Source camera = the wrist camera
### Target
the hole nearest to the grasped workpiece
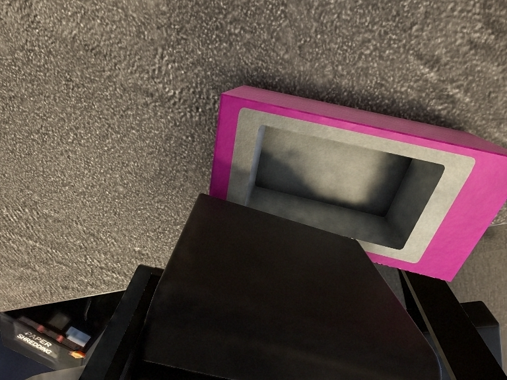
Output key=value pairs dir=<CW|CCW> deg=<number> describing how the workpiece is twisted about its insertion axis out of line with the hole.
dir=CW deg=8
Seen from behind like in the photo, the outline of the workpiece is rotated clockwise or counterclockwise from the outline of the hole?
clockwise
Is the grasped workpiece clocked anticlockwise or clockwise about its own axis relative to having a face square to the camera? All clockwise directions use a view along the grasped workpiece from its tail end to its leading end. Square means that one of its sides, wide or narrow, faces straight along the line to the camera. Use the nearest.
Clockwise
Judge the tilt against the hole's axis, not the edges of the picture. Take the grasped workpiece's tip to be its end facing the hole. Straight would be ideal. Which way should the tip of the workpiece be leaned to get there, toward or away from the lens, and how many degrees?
Toward the lens, 4°
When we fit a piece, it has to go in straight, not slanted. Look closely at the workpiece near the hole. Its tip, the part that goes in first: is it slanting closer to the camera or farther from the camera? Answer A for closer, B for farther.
B
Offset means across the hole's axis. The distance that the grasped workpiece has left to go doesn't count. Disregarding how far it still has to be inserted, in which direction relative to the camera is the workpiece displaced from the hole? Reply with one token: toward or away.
away
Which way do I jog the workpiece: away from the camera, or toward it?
toward
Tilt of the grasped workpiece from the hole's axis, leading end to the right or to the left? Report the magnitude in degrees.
Left, 11 degrees
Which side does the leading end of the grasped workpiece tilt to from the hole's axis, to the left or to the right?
Left
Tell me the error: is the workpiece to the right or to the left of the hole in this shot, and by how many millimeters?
To the left, 27.2 millimeters
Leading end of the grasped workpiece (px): (266, 255)
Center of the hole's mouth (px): (334, 190)
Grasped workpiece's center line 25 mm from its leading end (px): (270, 296)
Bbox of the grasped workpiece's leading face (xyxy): [176, 191, 359, 308]
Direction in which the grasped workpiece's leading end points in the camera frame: [-0.01, -0.35, 0.94]
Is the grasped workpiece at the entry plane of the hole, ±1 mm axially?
No
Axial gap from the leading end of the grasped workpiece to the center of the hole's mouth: 10.8 mm
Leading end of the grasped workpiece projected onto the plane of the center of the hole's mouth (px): (269, 241)
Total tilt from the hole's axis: 12 degrees
